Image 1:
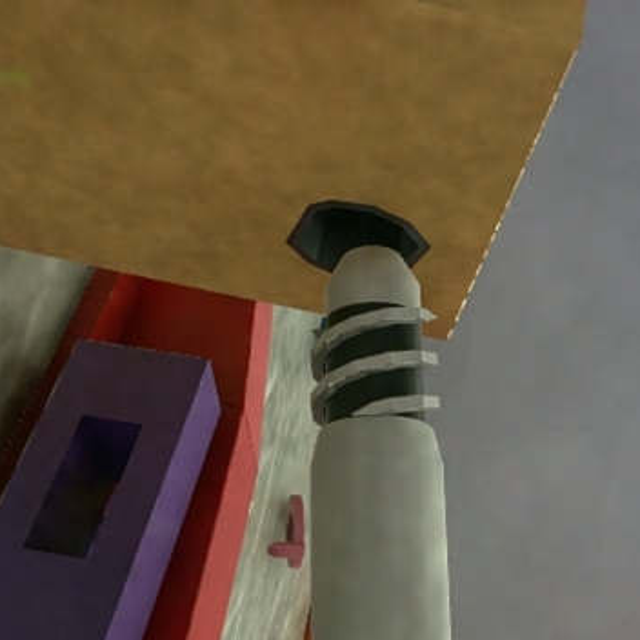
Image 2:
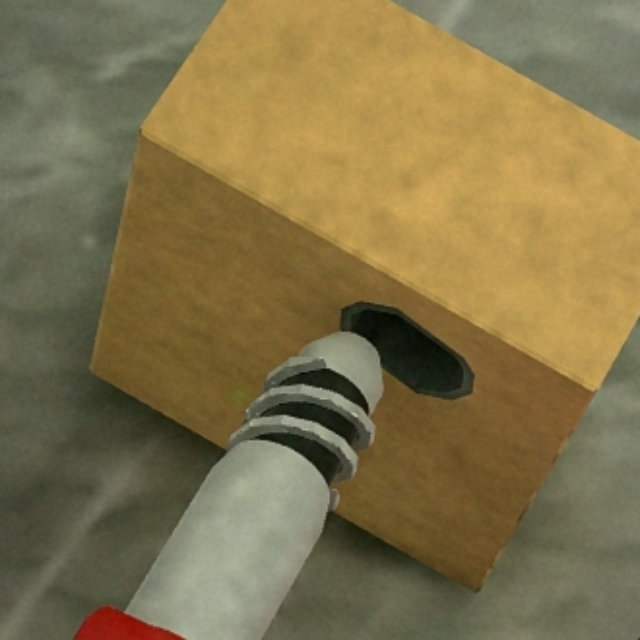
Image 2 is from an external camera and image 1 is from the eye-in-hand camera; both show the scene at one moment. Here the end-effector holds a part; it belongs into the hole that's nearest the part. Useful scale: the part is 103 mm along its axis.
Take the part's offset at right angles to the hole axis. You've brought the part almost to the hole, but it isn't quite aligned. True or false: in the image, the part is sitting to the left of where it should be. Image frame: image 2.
True

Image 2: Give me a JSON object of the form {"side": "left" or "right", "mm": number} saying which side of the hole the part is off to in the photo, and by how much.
{"side": "left", "mm": 5}

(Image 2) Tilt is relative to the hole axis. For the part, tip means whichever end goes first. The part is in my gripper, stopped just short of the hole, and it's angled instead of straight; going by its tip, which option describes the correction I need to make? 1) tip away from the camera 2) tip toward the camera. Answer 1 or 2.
2

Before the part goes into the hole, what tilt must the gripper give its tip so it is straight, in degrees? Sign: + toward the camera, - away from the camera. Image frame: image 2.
+12°

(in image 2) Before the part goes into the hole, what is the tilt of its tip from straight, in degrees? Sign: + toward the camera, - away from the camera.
-12°

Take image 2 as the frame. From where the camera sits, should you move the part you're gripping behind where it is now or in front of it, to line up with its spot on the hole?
Behind

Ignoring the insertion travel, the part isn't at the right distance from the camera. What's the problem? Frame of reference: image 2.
It's too close to the camera.
